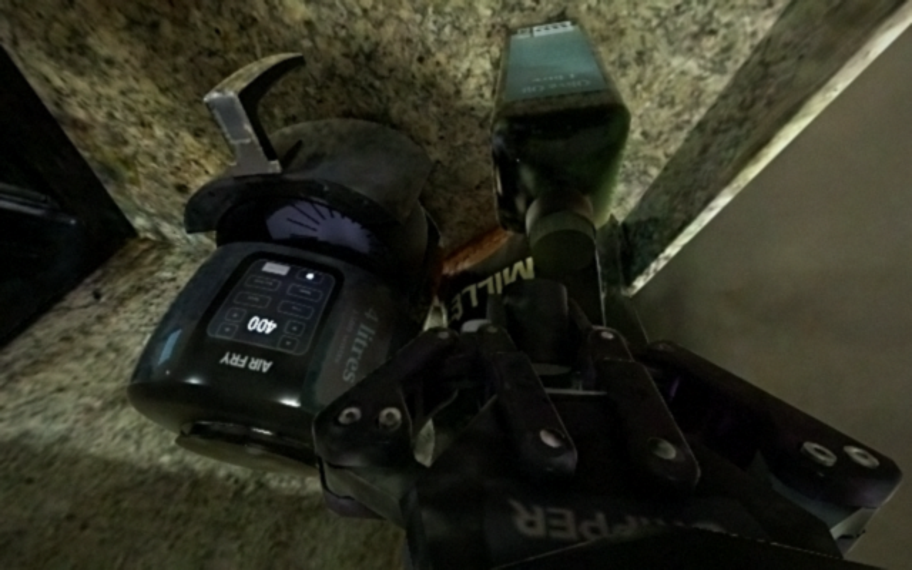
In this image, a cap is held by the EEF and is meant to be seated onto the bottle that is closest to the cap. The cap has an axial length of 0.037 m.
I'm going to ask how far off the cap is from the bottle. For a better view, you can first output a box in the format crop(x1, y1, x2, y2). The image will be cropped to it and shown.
crop(440, 180, 640, 380)
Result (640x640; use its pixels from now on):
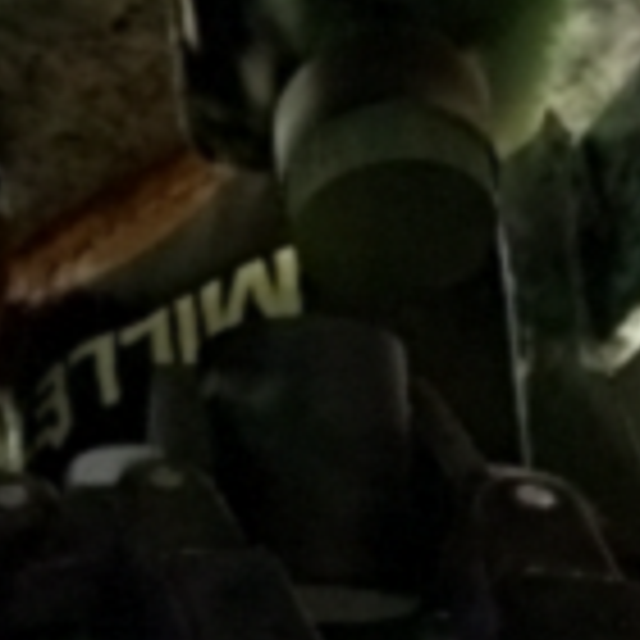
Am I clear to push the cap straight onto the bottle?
No. Tilt the cap's back end 18° toward the viewer, pivoting on its leading end. Move the cap 14.6 mm to the right and 18.5 mm toward the viewer. Then slide it straight on.
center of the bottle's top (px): (393,235)
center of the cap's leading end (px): (296,357)
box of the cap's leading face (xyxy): [194, 314, 402, 392]
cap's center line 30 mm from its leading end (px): (303,552)
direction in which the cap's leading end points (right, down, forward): [0.06, -0.91, 0.40]
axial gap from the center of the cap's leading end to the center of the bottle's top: 5.5 mm
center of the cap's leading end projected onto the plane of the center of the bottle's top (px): (296,330)
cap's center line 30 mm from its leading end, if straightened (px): (300,526)
